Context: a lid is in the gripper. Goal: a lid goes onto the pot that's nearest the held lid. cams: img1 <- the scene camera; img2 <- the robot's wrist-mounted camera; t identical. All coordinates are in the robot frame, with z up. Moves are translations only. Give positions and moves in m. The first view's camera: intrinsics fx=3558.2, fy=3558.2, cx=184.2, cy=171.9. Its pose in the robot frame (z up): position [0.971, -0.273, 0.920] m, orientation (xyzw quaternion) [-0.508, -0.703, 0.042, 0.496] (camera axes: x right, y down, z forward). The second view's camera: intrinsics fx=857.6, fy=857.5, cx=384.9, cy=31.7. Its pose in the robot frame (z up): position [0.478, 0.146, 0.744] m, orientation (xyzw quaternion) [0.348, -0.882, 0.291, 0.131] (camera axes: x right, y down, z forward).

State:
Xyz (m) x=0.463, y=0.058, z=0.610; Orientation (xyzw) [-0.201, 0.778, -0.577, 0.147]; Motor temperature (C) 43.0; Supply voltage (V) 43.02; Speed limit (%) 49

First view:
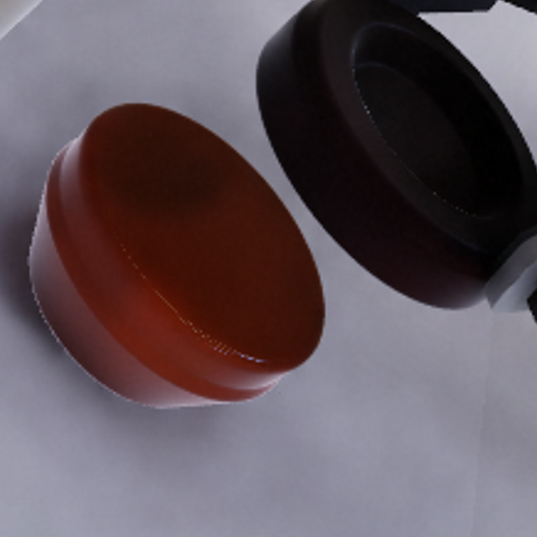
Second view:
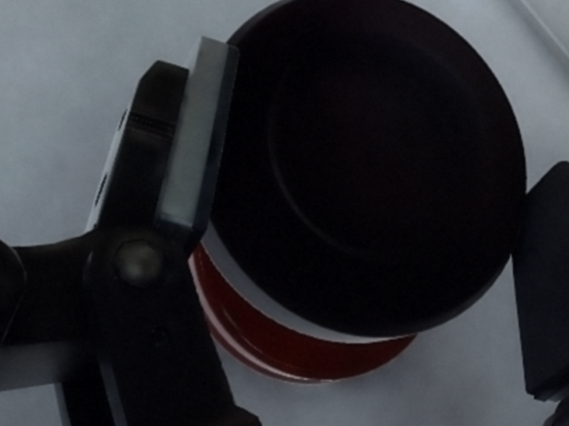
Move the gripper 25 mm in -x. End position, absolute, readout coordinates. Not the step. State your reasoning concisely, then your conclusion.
Now at x=0.463, y=0.058, z=0.610
Move by x=-0.025, y=0.000, z=0.000
x: 0.463 - 0.025 = 0.438
y: 0.058 + 0.000 = 0.058
z: 0.610 + 0.000 = 0.610
So: x=0.438, y=0.058, z=0.610
